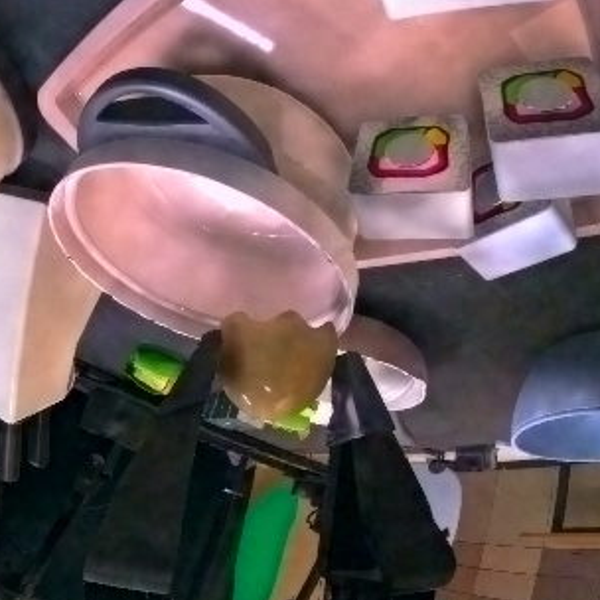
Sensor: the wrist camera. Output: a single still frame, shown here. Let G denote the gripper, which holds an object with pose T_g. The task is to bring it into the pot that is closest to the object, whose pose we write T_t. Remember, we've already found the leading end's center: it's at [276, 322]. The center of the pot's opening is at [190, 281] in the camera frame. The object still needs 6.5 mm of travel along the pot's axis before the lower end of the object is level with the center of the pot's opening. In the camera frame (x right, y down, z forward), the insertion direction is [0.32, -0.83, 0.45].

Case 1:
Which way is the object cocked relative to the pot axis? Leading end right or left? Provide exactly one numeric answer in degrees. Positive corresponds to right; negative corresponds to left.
-7
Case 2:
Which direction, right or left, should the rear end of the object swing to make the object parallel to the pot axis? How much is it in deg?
7° left
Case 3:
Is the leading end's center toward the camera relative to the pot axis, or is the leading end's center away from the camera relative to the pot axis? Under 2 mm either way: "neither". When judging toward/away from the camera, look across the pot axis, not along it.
Toward
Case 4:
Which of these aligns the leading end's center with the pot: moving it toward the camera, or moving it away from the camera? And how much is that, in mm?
7 mm away
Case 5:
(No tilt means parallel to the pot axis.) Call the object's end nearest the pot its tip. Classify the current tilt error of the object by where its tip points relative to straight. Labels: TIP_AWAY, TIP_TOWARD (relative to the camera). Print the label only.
TIP_TOWARD
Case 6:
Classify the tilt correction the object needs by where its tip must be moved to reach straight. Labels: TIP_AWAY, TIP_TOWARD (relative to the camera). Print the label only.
TIP_AWAY
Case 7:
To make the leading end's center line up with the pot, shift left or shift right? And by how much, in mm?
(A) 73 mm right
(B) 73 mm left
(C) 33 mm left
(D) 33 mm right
C
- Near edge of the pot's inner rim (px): [205, 181]
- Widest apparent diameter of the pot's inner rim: 314 px
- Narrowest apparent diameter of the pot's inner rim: 148 px
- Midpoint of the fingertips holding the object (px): [280, 340]
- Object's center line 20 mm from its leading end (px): [266, 378]
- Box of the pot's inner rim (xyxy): [52, 167, 347, 351]
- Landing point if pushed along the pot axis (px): [281, 305]
